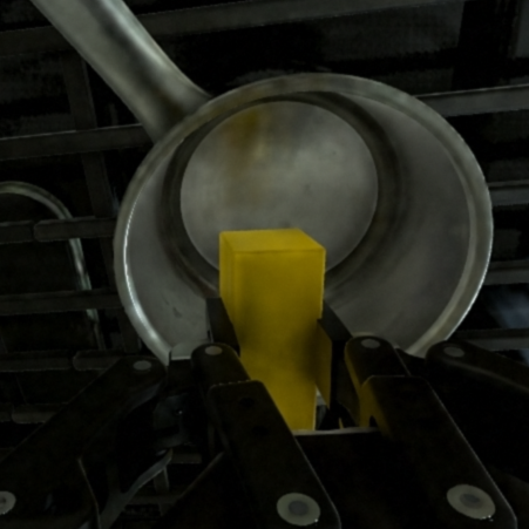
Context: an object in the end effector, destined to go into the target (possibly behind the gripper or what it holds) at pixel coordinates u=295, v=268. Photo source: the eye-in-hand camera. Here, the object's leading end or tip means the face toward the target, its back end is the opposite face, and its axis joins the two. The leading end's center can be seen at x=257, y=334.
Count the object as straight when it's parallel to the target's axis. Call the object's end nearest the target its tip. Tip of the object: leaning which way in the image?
Left
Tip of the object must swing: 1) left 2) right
2
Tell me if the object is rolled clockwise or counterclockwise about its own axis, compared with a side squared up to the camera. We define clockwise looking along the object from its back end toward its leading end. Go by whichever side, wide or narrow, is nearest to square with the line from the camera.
Clockwise
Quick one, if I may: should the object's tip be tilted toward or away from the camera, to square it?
Toward
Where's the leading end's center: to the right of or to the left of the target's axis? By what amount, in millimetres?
Left, 18.6 mm
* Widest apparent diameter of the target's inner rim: 354 px
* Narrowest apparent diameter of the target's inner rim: 301 px
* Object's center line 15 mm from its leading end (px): x=266, y=353
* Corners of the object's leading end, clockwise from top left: x=218, y=230, x=299, y=227, x=290, y=424, x=220, y=428
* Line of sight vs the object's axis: 27°
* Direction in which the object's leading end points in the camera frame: [-0.06, -0.31, 0.95]
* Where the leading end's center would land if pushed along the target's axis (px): x=251, y=278
